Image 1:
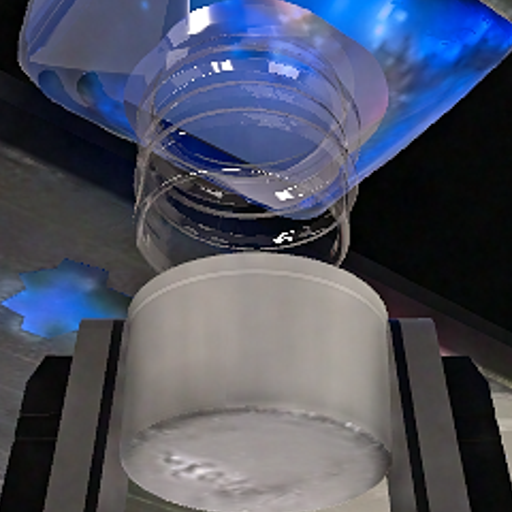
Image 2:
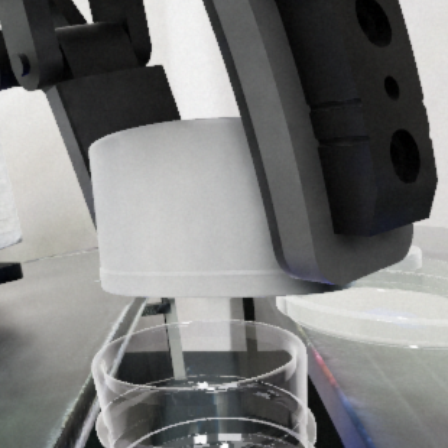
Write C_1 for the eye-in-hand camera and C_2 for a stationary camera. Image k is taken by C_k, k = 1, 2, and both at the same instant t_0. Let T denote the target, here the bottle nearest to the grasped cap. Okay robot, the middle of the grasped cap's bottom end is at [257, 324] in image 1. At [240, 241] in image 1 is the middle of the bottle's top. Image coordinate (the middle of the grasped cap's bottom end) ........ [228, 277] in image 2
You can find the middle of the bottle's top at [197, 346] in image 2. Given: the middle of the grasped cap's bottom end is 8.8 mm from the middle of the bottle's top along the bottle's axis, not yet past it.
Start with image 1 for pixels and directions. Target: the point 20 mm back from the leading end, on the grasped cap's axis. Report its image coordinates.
[255, 445]

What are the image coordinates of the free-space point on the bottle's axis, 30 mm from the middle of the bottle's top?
[233, 413]

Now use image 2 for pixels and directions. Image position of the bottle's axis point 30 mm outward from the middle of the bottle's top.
[167, 150]

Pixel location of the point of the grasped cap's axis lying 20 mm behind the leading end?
[218, 156]

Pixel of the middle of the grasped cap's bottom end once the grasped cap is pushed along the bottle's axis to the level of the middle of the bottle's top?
[234, 328]

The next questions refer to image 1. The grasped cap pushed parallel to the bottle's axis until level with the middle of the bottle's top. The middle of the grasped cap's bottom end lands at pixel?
[258, 280]

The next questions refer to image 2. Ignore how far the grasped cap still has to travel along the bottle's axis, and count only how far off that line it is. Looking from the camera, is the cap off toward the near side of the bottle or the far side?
Far side

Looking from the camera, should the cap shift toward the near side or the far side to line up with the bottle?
Near side

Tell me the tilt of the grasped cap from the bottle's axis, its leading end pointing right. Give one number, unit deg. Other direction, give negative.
-3

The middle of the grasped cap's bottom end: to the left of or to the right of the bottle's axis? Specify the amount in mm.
Right, 6.1 mm

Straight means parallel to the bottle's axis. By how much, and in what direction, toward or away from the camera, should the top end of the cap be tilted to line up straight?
3° toward the camera
